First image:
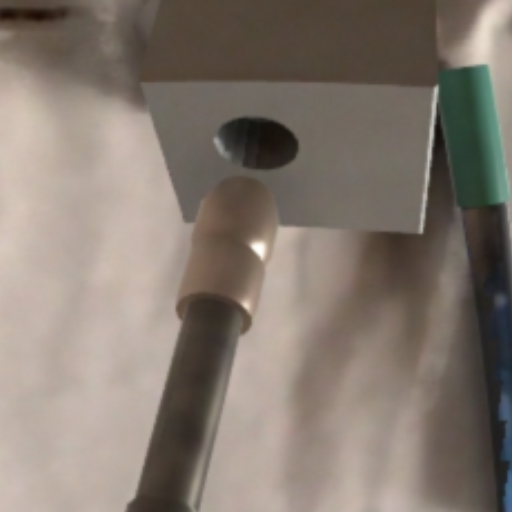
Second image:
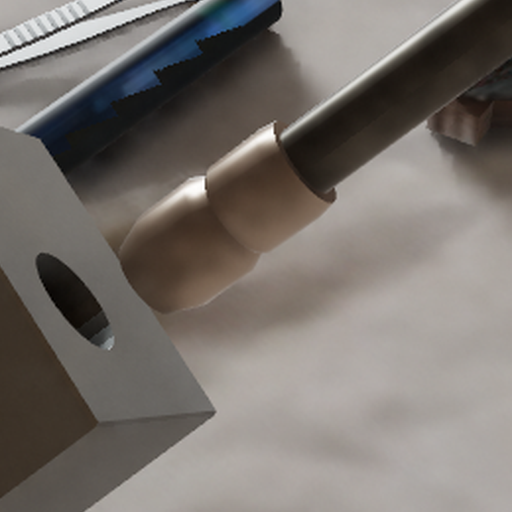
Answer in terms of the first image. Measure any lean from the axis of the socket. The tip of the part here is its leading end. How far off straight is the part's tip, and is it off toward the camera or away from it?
7°, away from the camera

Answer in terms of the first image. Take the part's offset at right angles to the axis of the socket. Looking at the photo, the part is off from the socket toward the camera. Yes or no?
No

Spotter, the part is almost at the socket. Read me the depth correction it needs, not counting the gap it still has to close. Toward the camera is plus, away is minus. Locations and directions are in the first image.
+5 mm

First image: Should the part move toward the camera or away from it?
toward

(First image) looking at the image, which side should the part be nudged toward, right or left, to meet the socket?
right

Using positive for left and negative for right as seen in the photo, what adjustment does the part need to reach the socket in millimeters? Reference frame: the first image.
-1 mm

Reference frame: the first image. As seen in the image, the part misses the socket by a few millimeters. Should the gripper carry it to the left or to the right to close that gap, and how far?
To the right, 1 mm

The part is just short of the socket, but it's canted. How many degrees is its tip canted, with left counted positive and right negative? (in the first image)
-4°

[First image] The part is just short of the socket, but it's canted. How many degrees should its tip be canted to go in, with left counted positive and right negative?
+4°
